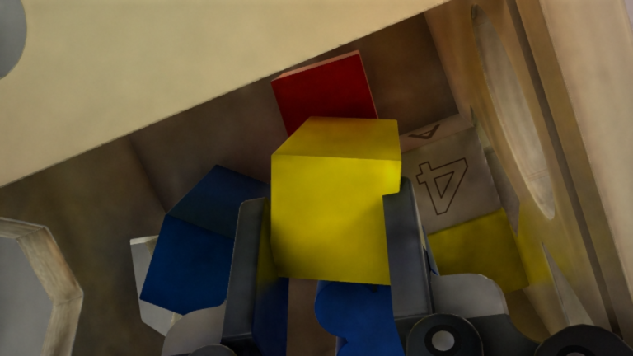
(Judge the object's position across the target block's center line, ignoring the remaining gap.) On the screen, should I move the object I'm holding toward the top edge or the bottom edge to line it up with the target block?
top
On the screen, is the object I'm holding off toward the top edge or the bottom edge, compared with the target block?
bottom
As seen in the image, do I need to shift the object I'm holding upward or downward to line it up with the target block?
upward
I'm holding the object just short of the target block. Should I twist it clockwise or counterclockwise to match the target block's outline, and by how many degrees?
Counterclockwise, 19 degrees.
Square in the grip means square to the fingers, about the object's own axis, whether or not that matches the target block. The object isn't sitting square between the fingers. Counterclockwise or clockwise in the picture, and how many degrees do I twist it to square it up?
Counterclockwise, 14°
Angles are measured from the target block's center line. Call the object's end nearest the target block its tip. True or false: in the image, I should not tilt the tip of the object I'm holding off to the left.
False
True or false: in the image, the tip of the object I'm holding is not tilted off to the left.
True
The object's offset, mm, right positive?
3 mm
